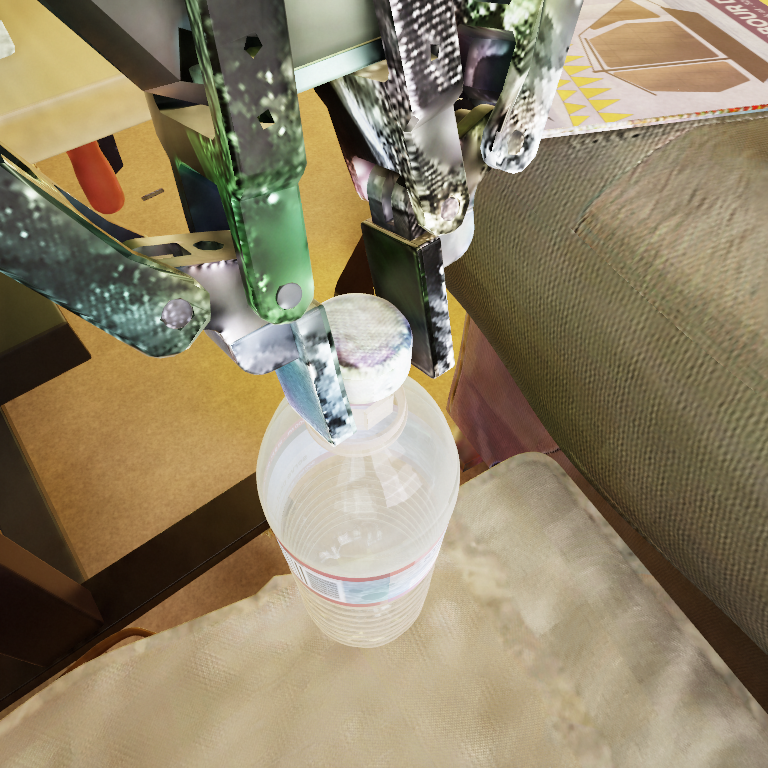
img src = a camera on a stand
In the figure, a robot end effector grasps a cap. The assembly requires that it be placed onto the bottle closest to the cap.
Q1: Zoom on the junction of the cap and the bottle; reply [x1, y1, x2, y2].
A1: [280, 280, 440, 440]
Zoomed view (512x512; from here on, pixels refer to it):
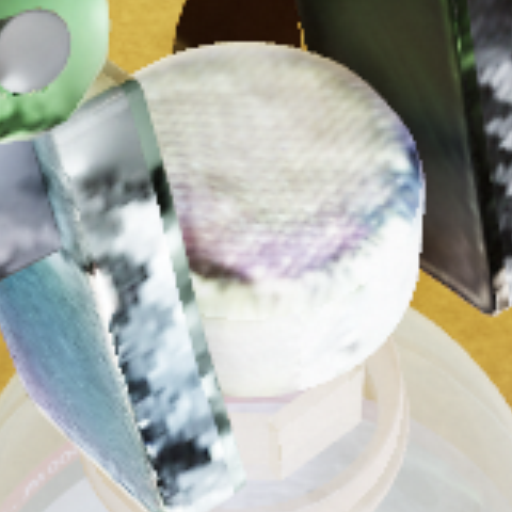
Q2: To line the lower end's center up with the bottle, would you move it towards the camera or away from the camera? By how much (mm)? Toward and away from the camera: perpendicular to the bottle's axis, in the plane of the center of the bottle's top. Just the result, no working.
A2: Towards, 4.2 mm
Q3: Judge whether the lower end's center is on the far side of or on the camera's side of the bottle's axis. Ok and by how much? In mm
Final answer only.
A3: Far side, 4.2 mm
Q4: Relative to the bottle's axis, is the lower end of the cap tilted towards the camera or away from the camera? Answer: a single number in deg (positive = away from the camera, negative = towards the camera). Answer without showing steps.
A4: 1
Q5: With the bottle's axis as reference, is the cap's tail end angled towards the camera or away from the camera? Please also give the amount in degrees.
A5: Towards, 1°
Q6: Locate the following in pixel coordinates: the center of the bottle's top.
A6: (237, 317)
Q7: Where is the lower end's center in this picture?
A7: (246, 252)
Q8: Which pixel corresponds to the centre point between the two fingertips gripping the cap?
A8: (286, 337)
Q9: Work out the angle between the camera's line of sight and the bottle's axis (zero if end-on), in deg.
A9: 34°
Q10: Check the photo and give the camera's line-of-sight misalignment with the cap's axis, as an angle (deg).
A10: 36°
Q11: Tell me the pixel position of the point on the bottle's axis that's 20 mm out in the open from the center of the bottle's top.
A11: (228, 153)
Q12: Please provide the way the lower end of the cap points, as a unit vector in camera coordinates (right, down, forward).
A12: [-0.04, 0.55, 0.83]
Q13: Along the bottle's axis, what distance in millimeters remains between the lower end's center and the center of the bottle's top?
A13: 2.8 mm
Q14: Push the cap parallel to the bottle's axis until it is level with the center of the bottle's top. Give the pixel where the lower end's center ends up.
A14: (247, 273)
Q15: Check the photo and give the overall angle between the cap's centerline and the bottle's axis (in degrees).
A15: 1°
